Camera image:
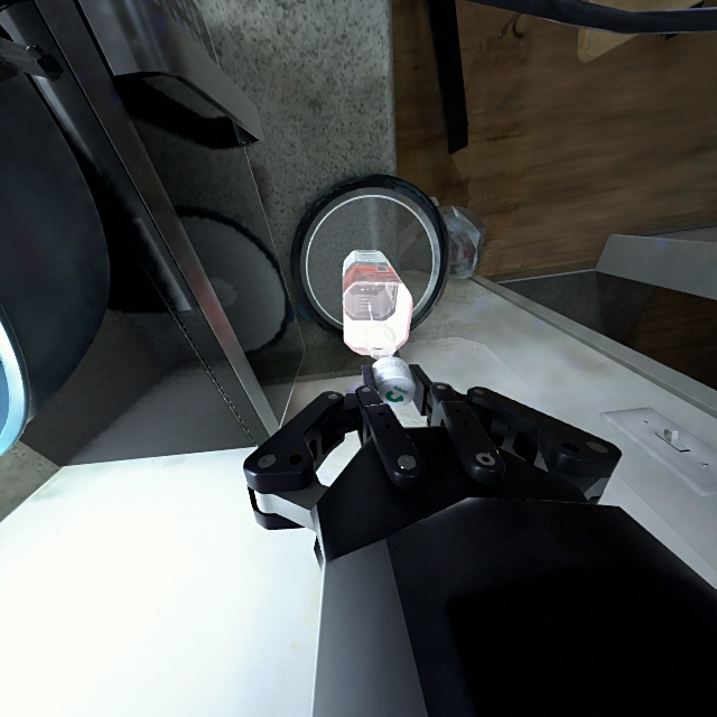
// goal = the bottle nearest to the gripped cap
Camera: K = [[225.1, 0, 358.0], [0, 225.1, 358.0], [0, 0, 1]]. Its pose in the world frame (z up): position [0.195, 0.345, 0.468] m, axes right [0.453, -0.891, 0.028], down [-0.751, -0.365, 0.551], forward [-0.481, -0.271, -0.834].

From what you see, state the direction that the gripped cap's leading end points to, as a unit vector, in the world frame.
[0.00, 0.02, -1.00]
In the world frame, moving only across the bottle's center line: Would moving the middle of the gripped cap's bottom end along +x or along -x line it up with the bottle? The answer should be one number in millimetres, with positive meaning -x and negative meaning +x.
2
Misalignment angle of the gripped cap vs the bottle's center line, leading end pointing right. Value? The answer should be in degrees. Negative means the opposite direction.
-1
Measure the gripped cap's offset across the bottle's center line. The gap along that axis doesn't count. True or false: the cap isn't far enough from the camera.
True
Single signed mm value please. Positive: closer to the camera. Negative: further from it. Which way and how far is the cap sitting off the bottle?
2
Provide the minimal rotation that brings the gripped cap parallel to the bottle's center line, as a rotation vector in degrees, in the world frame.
[-1, 0, 0]
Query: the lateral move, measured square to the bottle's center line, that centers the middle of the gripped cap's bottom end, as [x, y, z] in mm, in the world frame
[-1.9, -1.0, 0.0]
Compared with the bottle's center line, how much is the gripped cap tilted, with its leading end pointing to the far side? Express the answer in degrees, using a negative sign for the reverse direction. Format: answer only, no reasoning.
-1
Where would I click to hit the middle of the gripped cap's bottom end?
[388, 373]
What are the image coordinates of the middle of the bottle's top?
[382, 349]
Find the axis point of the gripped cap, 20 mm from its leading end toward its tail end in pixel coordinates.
[393, 391]
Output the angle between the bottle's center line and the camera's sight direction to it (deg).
32 deg
